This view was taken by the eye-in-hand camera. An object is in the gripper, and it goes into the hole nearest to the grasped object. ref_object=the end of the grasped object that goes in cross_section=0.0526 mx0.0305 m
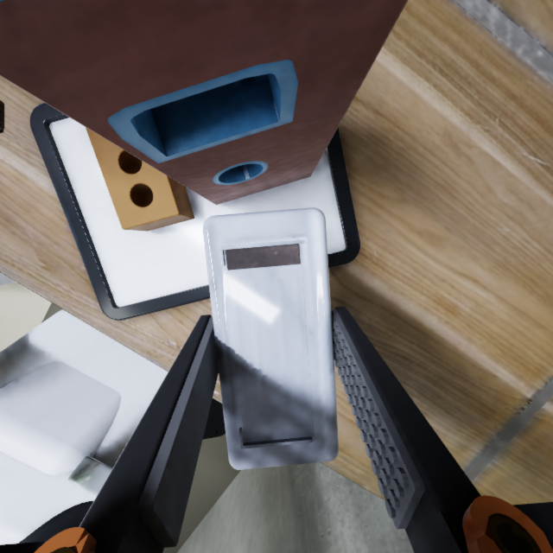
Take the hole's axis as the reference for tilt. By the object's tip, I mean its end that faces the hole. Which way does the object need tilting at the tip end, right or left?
Left
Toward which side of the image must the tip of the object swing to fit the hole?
Left
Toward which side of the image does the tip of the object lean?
Right
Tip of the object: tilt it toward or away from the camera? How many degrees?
Toward, 3°
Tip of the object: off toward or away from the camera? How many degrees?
Away, 3°
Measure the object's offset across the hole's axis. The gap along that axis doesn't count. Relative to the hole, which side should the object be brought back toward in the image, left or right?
Left
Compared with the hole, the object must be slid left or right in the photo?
Left
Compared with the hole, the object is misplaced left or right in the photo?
Right
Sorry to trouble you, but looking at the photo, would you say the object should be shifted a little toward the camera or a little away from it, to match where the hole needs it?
toward
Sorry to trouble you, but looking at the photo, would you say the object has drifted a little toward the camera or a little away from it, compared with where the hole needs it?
away
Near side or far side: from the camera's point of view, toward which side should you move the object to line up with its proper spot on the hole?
Near side
